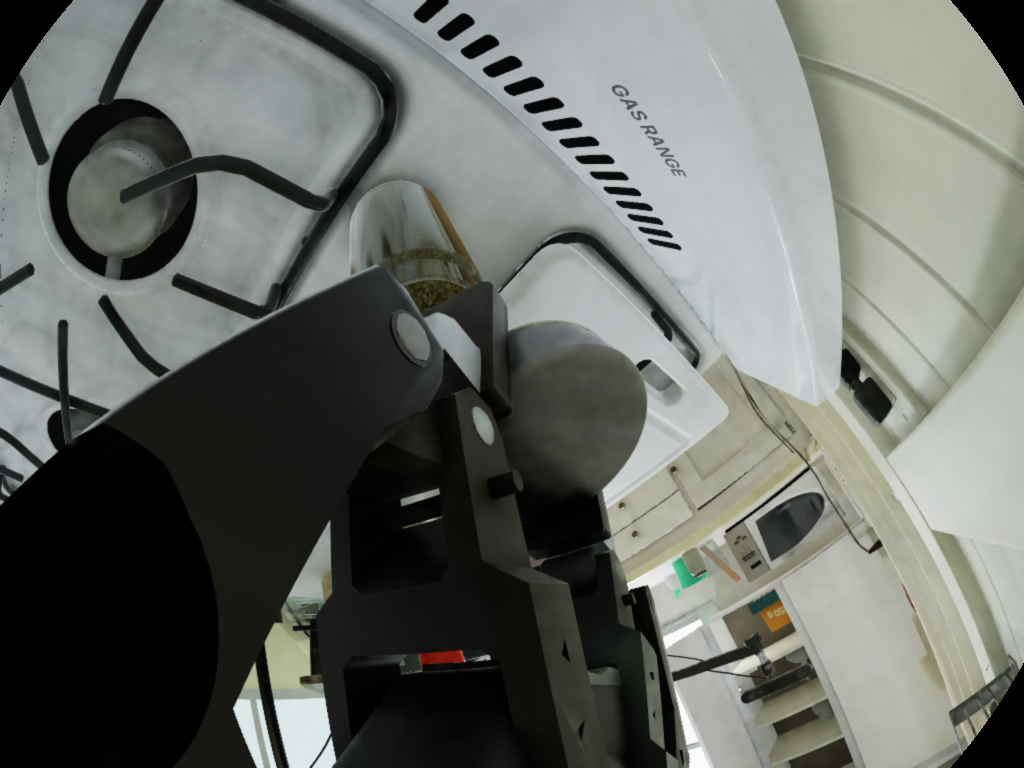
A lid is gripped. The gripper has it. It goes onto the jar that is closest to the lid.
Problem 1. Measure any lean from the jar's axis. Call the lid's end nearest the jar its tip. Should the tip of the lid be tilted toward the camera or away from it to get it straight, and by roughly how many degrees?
Toward the camera, 15°
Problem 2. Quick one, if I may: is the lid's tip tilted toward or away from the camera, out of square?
Away
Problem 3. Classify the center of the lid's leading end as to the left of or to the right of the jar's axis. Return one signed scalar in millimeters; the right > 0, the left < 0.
18
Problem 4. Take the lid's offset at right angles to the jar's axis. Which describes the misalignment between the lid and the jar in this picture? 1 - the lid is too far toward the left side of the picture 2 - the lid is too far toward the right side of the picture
2
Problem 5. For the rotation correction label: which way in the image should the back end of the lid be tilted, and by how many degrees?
Left, 8°
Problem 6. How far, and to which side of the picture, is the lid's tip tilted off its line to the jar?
8° to the left
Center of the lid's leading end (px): (535, 413)
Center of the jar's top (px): (427, 334)
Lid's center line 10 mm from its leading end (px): (556, 438)
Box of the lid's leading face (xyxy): [439, 319, 615, 489]
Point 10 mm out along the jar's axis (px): (433, 356)
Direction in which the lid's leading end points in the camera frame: [-0.40, -0.46, 0.79]
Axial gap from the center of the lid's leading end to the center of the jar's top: 41 mm
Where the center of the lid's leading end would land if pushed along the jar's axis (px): (484, 311)
